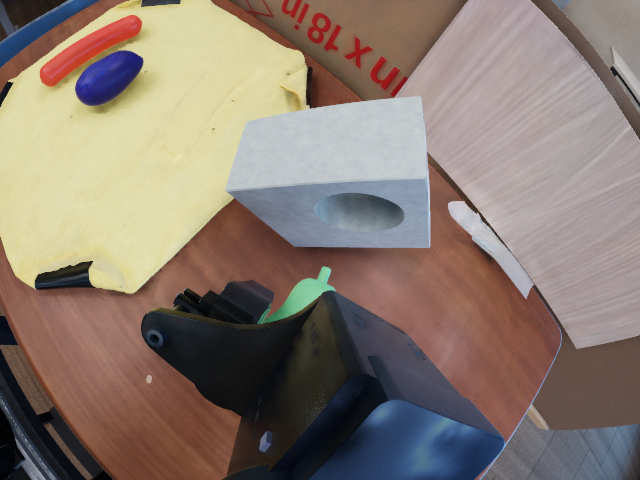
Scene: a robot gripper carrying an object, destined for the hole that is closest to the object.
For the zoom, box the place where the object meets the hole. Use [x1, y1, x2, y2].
[220, 110, 480, 370]
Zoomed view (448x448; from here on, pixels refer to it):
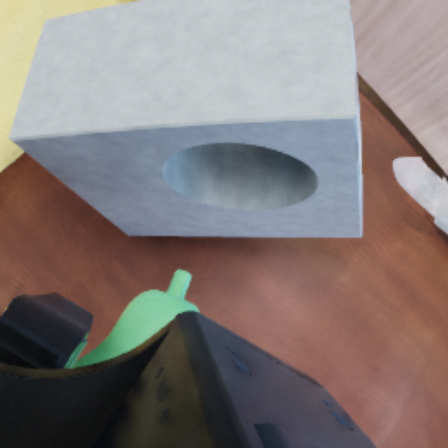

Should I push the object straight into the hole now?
No. Swing the object's tail end 14° right and 6° closer to the camera, pivoting on its leading end. Shift the object 11.4 mm right and 4.4 mm closer to the camera. Then push it straight in.

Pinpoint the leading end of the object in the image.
(184, 271)

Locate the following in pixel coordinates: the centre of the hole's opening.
(239, 180)

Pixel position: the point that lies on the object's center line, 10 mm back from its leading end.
(170, 308)

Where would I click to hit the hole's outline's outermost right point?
(316, 189)

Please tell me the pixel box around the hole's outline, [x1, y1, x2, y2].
[163, 142, 318, 210]

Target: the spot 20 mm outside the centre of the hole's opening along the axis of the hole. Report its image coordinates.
(232, 254)

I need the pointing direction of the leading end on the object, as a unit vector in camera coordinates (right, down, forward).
[0.37, -0.91, 0.20]

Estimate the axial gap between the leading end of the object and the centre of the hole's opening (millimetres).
24.4 mm

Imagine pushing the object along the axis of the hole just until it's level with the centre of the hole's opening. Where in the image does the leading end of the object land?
(195, 183)
